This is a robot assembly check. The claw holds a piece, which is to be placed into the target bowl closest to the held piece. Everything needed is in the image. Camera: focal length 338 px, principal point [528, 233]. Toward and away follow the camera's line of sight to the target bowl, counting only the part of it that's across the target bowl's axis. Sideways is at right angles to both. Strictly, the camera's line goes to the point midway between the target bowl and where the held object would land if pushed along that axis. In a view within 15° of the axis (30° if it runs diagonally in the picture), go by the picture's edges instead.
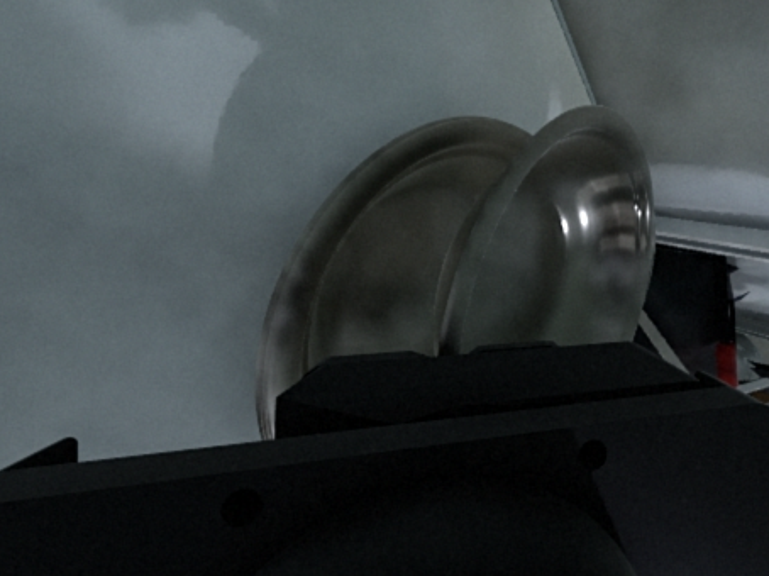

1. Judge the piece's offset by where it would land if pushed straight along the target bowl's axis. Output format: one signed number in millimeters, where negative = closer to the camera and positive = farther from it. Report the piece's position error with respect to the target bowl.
4.9
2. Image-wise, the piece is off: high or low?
High
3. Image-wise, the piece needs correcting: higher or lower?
Lower
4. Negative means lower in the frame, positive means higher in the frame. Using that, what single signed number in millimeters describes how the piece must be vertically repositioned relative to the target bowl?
-28.3 mm
